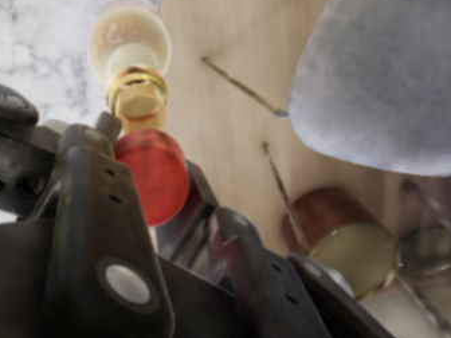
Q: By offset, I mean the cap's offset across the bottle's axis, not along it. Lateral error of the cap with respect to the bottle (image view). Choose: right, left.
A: Left
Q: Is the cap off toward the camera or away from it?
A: away
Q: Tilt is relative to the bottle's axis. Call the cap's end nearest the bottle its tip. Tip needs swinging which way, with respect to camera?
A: Toward the camera.
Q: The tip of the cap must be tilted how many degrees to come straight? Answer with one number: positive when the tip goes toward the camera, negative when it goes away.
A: +7.0°
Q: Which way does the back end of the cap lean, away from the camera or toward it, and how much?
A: Toward the camera, 7.0 degrees.
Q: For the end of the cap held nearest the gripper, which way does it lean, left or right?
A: left
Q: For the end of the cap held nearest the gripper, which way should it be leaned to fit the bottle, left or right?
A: right
